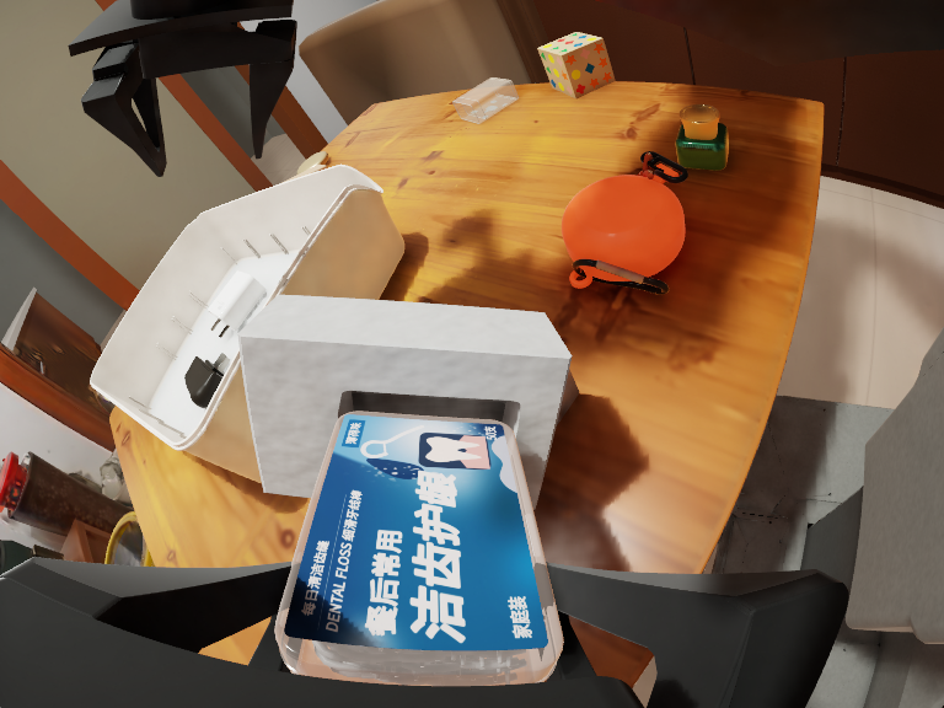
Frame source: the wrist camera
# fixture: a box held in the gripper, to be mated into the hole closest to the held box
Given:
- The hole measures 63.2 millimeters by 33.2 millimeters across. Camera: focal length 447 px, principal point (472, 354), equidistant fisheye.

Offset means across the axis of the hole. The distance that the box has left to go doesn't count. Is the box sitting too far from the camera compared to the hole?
Yes
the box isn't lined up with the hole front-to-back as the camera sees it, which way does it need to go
forward, toward the camera
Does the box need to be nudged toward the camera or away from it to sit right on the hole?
Toward it
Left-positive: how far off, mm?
1.5 mm
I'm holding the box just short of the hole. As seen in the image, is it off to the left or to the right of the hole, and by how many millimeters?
To the left, 1.5 mm
